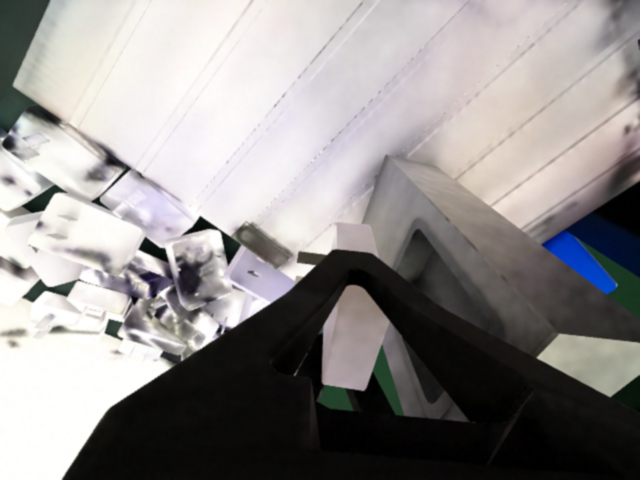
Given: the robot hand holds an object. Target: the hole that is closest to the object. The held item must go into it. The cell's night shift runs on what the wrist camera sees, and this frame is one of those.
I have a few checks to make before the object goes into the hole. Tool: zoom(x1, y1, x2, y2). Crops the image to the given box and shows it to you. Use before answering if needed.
zoom(240, 100, 620, 480)
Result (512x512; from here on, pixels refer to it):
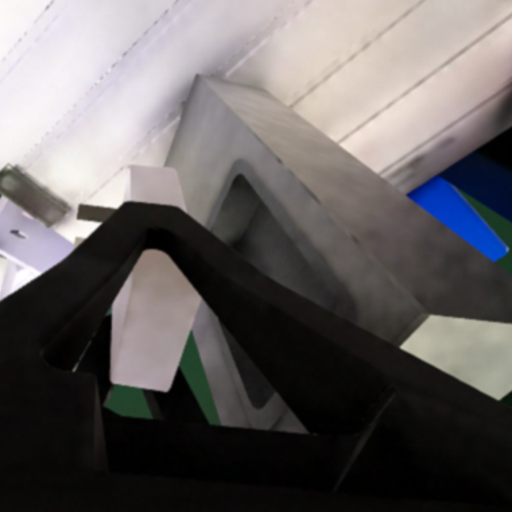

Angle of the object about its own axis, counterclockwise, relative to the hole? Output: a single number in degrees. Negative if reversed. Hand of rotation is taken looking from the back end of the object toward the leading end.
1

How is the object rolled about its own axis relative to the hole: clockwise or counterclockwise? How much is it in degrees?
1 degree counterclockwise

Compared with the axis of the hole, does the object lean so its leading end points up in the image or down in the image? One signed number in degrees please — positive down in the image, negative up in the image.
0

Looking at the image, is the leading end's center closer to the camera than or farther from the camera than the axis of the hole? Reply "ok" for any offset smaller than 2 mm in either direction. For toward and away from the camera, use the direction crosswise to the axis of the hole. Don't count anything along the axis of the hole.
ok

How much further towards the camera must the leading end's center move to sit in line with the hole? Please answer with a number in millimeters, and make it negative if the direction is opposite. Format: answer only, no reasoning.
0.1

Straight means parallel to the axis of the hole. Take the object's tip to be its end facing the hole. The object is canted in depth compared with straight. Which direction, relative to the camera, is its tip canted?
Toward the camera

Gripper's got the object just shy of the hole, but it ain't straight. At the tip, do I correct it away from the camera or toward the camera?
Away
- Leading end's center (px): [172, 266]
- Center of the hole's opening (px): [246, 277]
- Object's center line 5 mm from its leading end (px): [154, 264]
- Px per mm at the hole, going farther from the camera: 1.9
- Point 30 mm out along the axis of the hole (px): [148, 265]
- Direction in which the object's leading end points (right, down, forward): [0.99, 0.13, 0.03]
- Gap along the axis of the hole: 23.0 mm
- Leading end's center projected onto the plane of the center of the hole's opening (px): [246, 275]
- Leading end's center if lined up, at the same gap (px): [172, 268]
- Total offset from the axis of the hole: 0.5 mm
